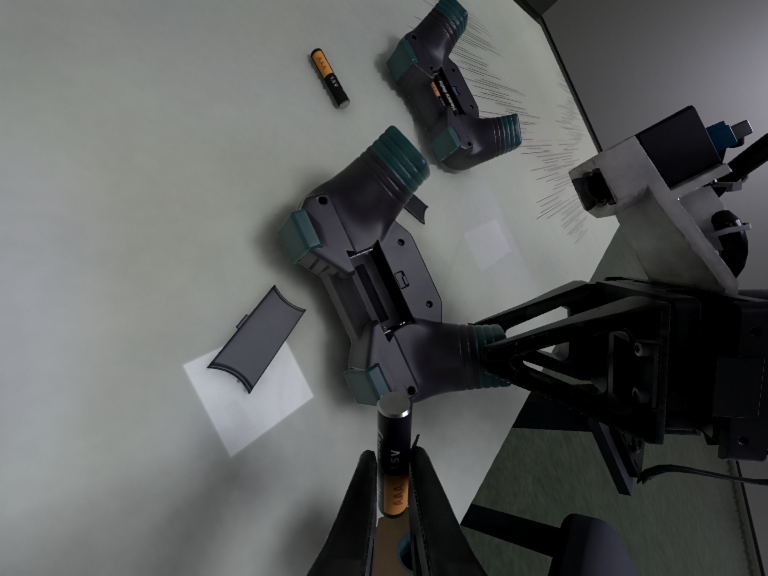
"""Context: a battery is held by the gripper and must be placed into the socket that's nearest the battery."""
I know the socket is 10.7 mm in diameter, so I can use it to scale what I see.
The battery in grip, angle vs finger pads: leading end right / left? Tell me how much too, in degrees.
0.0°
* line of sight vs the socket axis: 25.3°
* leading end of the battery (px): x=392, y=505
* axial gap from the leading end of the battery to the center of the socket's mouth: 19 mm
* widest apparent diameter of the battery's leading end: 31 px
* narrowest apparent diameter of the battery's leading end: 29 px
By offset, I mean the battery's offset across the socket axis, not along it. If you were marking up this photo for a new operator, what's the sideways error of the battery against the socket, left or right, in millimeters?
Left, 8 mm
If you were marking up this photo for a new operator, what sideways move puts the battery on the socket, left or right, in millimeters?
Right, 8 mm
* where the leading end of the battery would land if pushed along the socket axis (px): x=392, y=539
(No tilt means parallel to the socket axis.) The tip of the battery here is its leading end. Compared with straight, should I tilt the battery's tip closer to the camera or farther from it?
Farther from the camera.
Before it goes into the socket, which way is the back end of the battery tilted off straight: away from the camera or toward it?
The back end is tilted 1.8° away from the camera.
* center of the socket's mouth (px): x=414, y=552
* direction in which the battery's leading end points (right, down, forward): [0.00, 0.93, 0.38]
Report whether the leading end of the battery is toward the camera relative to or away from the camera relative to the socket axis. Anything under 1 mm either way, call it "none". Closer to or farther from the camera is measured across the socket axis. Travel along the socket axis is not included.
away
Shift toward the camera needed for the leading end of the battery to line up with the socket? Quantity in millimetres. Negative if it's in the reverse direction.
3
